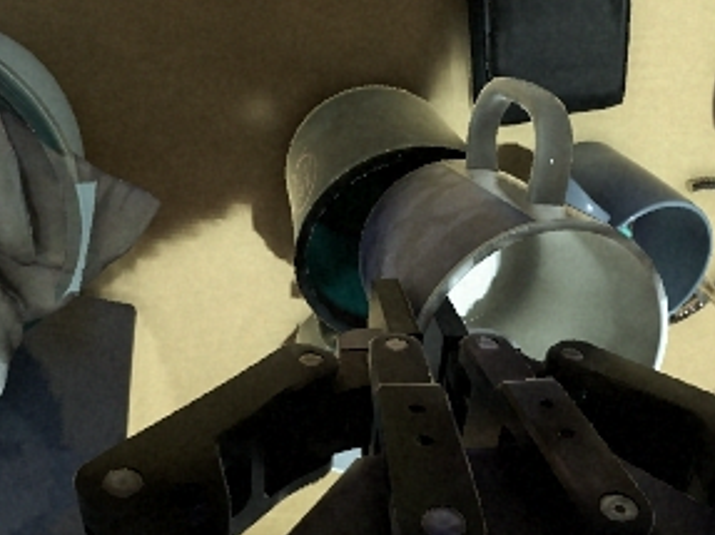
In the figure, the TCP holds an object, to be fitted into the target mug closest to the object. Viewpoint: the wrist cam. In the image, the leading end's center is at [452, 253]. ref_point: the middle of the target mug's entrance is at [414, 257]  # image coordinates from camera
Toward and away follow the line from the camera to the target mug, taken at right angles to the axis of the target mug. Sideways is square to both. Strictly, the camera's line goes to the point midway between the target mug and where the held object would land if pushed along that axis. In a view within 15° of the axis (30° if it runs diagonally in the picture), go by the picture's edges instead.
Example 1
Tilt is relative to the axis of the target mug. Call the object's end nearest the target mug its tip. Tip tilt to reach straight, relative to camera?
15° toward the camera.
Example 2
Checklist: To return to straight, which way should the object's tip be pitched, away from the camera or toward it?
The tip should be pitched 15° toward the camera.
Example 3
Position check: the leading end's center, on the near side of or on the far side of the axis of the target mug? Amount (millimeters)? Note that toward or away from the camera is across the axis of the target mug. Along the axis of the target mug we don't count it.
Near side, 10.5 mm
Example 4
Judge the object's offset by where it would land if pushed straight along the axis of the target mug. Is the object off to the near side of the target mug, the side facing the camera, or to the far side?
near
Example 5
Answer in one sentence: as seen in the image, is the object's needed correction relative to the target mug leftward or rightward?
Its needed correction is leftward.
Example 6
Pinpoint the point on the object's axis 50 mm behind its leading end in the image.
[494, 301]
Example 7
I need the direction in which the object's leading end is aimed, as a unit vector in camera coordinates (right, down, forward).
[-0.07, -0.29, 0.96]
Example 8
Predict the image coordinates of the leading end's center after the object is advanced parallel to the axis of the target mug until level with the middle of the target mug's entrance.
[435, 224]
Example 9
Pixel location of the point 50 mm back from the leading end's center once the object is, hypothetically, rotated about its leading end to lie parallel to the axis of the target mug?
[496, 336]
